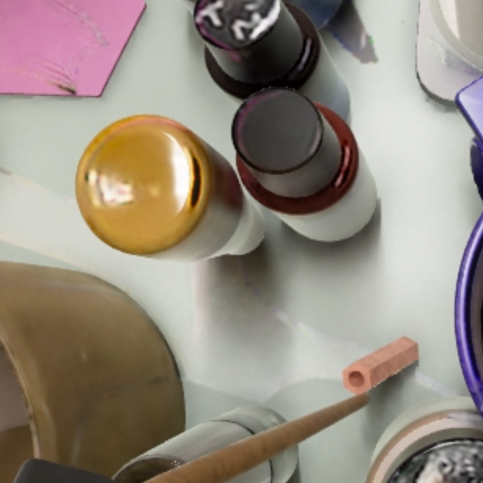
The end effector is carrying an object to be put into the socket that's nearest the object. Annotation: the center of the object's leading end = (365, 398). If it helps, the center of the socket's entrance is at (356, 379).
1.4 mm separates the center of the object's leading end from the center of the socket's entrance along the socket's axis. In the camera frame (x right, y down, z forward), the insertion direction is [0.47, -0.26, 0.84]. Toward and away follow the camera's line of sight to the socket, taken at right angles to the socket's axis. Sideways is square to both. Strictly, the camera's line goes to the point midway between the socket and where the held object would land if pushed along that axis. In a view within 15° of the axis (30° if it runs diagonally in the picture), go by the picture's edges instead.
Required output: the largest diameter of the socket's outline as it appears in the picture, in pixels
18

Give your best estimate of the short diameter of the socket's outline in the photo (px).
15

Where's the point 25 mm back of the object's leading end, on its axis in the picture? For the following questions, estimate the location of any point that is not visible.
(336, 412)

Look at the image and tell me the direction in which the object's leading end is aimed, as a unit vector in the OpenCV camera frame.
[0.38, -0.14, 0.92]

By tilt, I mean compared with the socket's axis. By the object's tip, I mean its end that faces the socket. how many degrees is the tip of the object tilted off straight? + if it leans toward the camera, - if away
-9°

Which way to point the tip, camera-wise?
Toward the camera.

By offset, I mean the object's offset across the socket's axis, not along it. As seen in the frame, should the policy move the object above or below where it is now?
Above

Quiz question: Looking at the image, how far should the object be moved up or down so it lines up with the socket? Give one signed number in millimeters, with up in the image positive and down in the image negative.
+6.4 mm

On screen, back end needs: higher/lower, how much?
Lower, 3°

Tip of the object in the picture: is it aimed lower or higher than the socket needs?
lower
